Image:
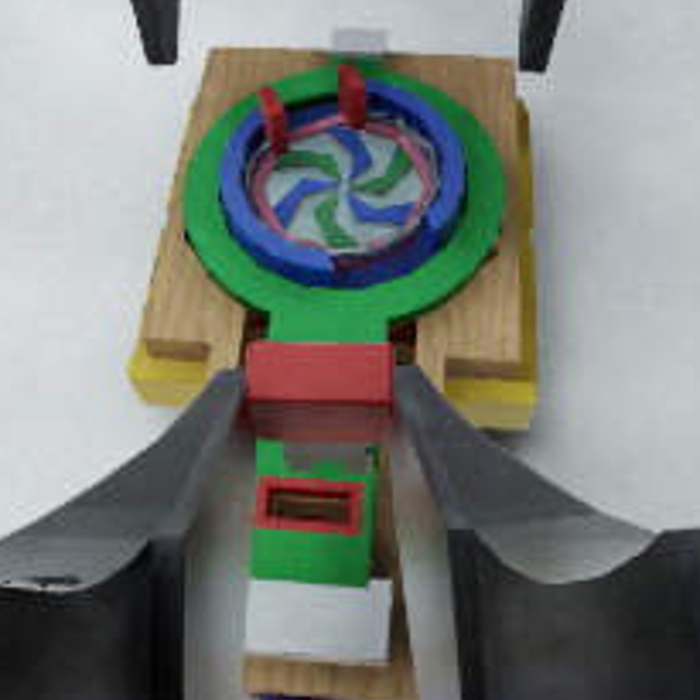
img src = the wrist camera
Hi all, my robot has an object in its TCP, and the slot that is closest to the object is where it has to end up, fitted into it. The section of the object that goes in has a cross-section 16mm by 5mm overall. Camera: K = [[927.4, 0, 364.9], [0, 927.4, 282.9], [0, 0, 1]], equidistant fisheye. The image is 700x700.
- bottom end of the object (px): (330, 466)
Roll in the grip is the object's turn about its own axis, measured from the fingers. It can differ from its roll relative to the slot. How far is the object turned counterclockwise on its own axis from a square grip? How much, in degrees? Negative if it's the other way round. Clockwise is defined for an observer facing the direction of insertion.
-2.3
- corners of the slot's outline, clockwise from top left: (270, 487), (350, 493), (348, 522), (266, 516)
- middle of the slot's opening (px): (308, 505)
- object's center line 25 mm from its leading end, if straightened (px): (322, 417)
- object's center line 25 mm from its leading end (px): (326, 427)
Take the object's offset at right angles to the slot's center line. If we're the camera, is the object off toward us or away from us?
away from us
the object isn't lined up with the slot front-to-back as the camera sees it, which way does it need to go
forward, toward the camera
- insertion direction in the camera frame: [0.02, 0.52, 0.86]
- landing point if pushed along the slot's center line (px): (334, 491)
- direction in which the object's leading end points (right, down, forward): [0.00, 0.45, 0.89]
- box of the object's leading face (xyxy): [294, 457, 366, 475]
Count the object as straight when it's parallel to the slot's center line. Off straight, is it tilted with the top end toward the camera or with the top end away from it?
Top toward
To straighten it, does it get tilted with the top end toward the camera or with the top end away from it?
Top away
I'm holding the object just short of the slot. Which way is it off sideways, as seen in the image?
Right.
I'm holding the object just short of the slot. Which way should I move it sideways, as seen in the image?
Left.
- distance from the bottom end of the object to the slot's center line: 6.2 mm
